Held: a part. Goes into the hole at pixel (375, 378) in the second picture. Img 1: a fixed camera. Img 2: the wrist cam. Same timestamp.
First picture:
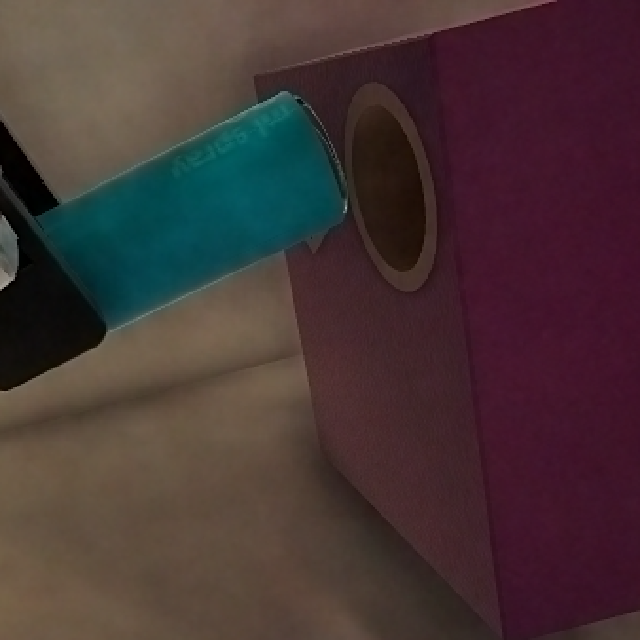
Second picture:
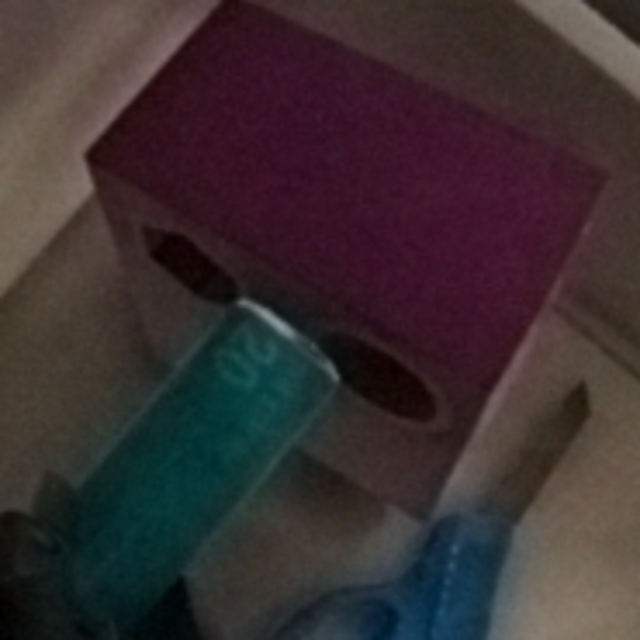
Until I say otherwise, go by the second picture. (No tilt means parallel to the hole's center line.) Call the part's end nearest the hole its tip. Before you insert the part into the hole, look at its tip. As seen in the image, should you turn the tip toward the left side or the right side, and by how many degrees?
The left side, 3 degrees

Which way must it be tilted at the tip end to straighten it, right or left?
left
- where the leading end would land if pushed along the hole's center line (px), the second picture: [302, 320]
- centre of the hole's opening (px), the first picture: [386, 189]
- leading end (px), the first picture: [323, 152]
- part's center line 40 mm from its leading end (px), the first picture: [104, 259]
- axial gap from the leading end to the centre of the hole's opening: 3.3 mm

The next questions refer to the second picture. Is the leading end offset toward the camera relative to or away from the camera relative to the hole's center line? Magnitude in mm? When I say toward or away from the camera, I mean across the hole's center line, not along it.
toward, 2.9 mm

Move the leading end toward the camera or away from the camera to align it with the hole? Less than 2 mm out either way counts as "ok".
away
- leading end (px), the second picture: [291, 335]
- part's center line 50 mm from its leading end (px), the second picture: [103, 560]
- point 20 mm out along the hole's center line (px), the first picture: [257, 223]
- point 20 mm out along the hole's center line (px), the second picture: [311, 471]

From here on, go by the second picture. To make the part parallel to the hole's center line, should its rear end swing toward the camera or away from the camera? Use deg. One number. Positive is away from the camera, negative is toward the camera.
-13

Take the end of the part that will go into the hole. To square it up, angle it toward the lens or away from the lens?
Away from the lens
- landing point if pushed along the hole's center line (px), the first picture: [342, 147]

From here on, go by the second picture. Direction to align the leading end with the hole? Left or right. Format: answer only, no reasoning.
right

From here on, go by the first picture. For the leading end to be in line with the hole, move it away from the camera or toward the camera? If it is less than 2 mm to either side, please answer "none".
toward

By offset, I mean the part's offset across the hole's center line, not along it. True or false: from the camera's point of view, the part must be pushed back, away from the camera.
False
